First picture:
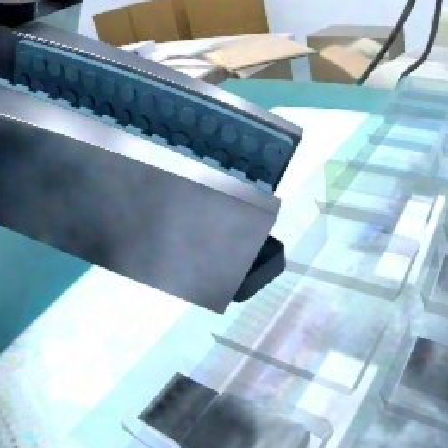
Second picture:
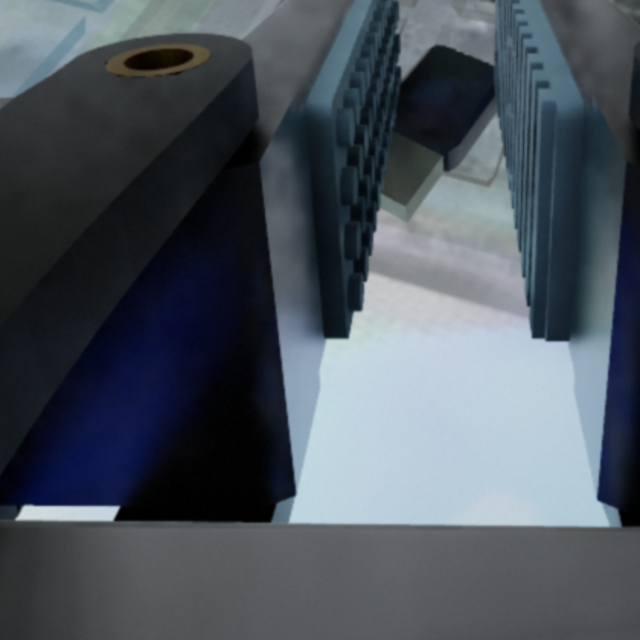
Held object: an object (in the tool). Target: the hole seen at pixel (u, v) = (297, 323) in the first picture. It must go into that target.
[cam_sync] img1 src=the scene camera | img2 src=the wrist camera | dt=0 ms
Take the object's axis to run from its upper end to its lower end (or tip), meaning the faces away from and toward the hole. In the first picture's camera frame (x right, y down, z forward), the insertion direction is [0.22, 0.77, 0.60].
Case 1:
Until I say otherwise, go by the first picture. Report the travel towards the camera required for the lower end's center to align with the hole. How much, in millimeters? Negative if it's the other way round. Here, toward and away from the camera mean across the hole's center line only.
12.3
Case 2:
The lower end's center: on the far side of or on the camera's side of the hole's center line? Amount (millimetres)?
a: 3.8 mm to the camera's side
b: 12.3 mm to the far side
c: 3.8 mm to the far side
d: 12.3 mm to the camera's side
b
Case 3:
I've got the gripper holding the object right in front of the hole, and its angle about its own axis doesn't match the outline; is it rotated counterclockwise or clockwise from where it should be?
It's rotated 13.7° clockwise from where it should be.
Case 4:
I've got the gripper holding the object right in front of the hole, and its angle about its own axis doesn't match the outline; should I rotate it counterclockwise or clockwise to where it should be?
Rotate it 13.7° counterclockwise.
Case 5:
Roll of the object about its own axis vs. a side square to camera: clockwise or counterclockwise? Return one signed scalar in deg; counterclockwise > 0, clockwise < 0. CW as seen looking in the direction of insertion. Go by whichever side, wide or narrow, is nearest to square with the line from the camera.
34.1
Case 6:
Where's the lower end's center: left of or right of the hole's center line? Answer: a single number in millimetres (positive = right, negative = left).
-14.5
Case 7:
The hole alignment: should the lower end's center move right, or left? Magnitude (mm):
14.5 mm right
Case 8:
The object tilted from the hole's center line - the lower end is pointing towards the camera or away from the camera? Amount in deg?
0.6 degrees away
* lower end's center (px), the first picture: (217, 259)
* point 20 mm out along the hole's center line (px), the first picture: (291, 244)
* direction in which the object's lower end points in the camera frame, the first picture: [0.21, 0.77, 0.61]
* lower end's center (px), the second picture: (426, 140)
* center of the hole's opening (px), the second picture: (467, 92)
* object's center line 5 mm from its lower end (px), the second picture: (425, 121)
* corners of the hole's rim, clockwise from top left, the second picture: (445, 18), (541, 38), (494, 182), (385, 154)
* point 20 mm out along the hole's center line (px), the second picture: (467, 15)
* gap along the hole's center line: 9.9 mm
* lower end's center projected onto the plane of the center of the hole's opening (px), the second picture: (429, 174)
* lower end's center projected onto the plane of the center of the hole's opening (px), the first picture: (224, 293)
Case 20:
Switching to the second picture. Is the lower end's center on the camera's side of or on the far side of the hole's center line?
camera's side
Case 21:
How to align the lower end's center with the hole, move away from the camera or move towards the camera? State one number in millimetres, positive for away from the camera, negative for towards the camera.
17.5
